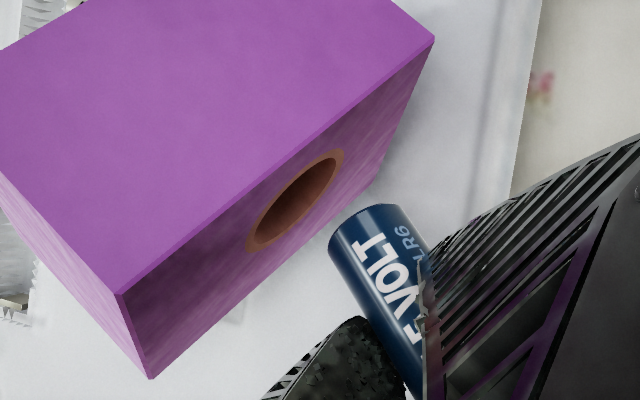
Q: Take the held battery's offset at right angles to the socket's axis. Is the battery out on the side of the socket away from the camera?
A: Yes
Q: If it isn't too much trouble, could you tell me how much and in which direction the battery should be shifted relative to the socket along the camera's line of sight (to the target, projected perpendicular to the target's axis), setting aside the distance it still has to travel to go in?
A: 3.2 mm toward the camera
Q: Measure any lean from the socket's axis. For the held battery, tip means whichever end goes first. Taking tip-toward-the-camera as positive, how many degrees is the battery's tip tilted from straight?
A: -18 degrees
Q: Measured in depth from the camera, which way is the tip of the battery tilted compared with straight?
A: Away from the camera
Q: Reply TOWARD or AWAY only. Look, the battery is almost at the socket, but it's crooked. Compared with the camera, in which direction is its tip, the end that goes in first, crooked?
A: AWAY
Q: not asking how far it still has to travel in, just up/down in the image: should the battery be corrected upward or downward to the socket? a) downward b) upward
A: a
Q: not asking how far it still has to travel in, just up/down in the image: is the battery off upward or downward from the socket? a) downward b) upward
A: b
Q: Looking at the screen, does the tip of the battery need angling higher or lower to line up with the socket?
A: Lower
